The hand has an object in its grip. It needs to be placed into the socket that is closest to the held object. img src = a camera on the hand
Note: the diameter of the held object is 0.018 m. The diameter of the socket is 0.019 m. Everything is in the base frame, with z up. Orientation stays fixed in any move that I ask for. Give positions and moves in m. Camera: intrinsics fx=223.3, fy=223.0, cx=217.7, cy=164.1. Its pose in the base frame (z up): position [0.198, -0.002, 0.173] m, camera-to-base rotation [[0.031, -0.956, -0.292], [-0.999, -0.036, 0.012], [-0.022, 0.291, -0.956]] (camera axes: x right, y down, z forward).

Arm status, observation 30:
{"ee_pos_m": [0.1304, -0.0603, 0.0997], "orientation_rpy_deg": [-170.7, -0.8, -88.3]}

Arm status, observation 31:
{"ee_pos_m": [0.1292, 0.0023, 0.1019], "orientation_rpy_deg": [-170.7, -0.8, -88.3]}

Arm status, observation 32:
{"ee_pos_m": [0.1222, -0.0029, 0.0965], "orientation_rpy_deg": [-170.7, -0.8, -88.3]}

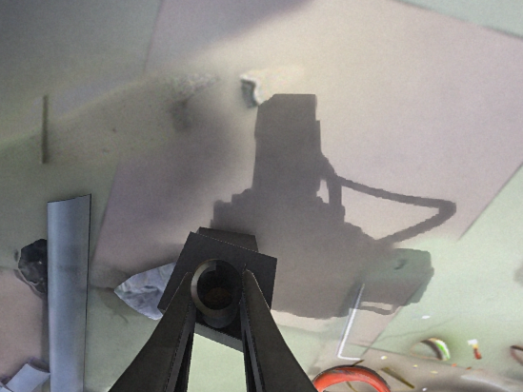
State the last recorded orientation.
[-170.7, -0.8, -88.3]
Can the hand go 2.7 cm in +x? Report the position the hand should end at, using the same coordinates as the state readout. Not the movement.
[0.1492, -0.0029, 0.0965]
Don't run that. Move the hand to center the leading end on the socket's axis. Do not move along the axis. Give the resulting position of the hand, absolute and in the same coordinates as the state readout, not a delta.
[0.1275, 0.0002, 0.0870]
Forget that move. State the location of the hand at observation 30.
[0.1304, -0.0603, 0.0997]
